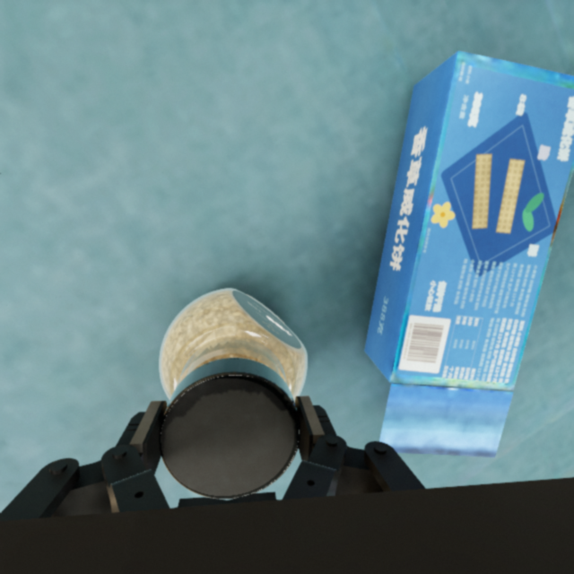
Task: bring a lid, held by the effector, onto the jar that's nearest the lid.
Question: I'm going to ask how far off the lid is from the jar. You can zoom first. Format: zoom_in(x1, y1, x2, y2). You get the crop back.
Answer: zoom_in(120, 320, 350, 550)
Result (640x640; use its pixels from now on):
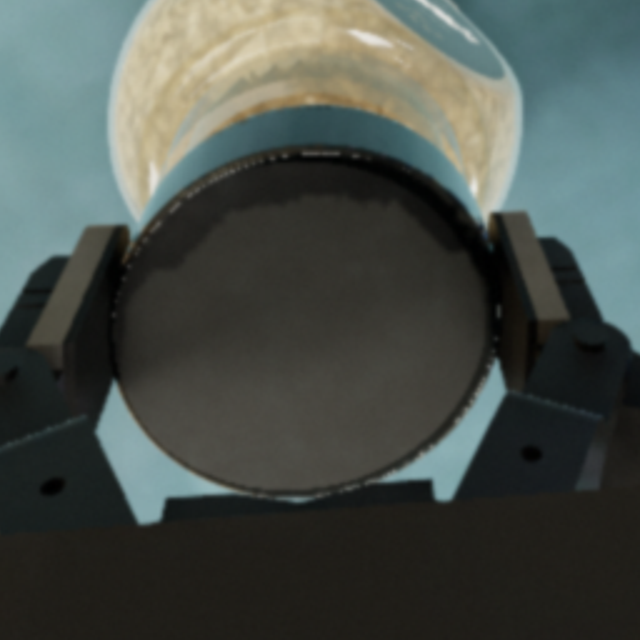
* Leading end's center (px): [313, 269]
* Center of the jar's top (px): [313, 229]
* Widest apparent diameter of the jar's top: 325 px
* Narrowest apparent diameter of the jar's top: 291 px
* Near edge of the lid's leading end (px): [324, 102]
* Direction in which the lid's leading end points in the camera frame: [-0.13, -0.18, 0.97]
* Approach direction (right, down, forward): [-0.12, -0.19, 0.97]
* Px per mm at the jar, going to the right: 5.3
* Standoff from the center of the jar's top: 4.1 mm
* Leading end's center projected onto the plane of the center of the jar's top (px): [314, 257]
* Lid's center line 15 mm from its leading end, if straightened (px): [310, 319]

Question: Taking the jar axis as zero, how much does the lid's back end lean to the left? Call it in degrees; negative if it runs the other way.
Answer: -1

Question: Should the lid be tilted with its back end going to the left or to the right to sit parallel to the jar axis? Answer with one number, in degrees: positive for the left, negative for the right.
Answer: 1

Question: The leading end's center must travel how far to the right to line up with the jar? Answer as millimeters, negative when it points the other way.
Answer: -0.5

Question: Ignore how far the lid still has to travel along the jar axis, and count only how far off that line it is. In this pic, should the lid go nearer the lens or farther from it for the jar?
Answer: Nearer

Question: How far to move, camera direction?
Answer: 6.0 mm toward the camera.
